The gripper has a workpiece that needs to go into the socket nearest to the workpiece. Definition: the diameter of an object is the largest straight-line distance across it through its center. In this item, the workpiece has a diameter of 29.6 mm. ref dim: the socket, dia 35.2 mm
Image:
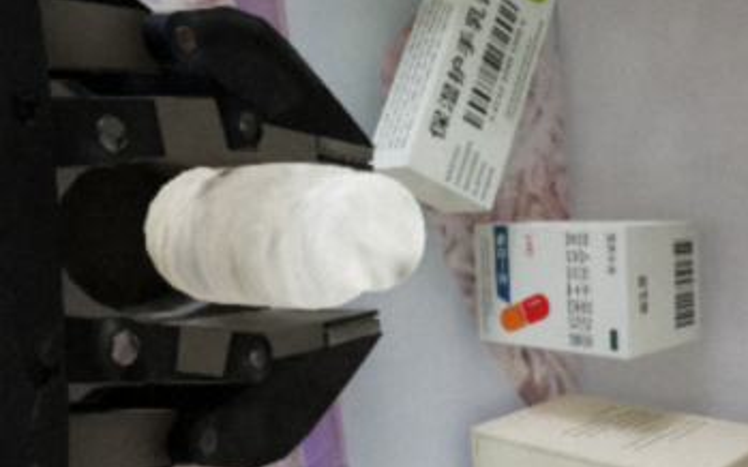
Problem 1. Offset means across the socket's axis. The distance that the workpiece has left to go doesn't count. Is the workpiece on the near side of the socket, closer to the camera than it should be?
No

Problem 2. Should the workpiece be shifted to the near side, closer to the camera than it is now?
Yes

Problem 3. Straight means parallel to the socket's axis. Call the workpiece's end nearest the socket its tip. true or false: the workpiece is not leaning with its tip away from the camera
true

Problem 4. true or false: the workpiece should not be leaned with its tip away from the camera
false

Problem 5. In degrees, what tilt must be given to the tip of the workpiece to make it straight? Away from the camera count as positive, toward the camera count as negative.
+8°
